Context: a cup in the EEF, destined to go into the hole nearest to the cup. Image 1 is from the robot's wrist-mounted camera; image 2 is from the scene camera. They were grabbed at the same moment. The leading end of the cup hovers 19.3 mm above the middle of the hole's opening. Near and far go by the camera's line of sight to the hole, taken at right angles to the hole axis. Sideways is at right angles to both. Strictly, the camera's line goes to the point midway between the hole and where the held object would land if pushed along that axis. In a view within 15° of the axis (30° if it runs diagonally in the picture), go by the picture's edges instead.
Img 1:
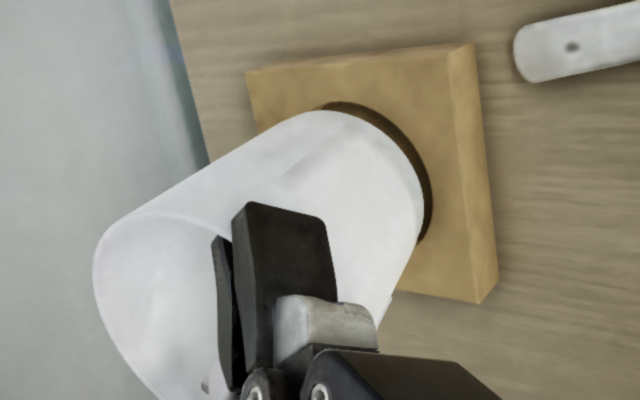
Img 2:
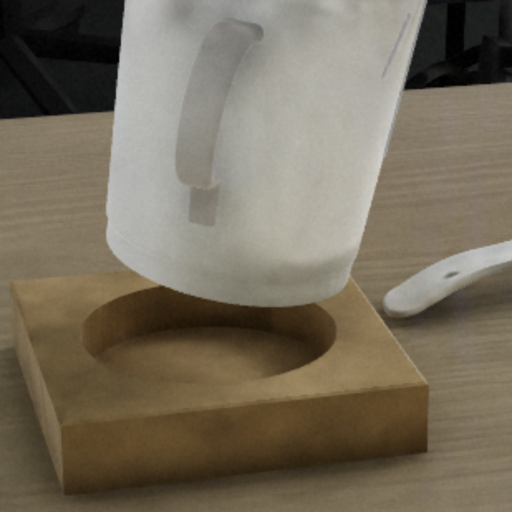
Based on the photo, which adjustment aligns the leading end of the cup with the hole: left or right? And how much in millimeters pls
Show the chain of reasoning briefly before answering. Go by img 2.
Leading end at x=228, y=254, hole at x=208, y=330
Gap along the axis ≈ 19.3 mm
Pushed straight in, it lands at x=229, y=321
Its miss has a component of 20.8 px right
Scale that way ≈ 3.78 px/mm
Offset = 20.8 / 3.78 = 5.5 mm
So: left, 5.5 mm
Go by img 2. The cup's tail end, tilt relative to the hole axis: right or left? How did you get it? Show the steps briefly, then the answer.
Leading end at x=228, y=254
50 mm back along its center line: x=260, y=75
If it were straight, that would be at x=224, y=71
The difference has a component of 35.5 px right
At about 3.96 px/mm, that's 35.5 / 3.96 = 9.0 mm
Its tail end leans asin(9.0 / 50) = 10° that way, so its leading end points left
So: right
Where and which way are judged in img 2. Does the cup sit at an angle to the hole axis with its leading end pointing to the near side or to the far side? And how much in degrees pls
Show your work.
If it were straight, the cup would be seen about 68° from end-on
It's seen about 67° from end-on
Its tail end leans 68 - 67 = 1° to the near side, so its leading end points to the far side
So: far side, 1°
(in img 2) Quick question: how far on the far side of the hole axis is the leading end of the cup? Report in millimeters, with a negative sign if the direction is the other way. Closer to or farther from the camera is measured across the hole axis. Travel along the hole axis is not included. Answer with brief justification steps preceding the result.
Img 2: leading end at x=228, y=254, hole at x=208, y=330
Img 1: leading end at x=338, y=194, hole at x=354, y=184
Let g be the gap along the axis, d the offset away from img 2's camera, and s the offset to the right in img 2
s ≈ 5.5 mm
In img 2 it looks 19.9 mm out along the axis: 0.91 g + 0.4 d = 19.9
In img 1 it looks 6.9 mm out along the axis: 0.66 g - 0.5 d - 0.56 s = 6.9
Solving: g = 19.4 mm, d = 5.6 mm
So: 5.6
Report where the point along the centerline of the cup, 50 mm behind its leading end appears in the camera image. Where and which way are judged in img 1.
x=269, y=267
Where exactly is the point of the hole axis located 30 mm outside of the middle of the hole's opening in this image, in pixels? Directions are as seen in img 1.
x=308, y=215
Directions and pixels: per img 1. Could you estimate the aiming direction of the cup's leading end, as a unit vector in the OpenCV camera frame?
[0.43, -0.44, 0.78]
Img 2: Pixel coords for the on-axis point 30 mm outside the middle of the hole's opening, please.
x=206, y=224
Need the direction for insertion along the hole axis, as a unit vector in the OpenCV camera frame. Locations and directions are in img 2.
[-0.01, 0.90, 0.43]
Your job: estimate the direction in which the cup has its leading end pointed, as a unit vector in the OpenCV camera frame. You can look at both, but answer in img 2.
[-0.19, 0.88, 0.43]
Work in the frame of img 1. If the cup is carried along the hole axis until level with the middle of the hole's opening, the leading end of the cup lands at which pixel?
x=366, y=174
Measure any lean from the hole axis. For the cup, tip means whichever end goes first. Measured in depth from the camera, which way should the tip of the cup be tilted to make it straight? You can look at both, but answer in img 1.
Toward the camera
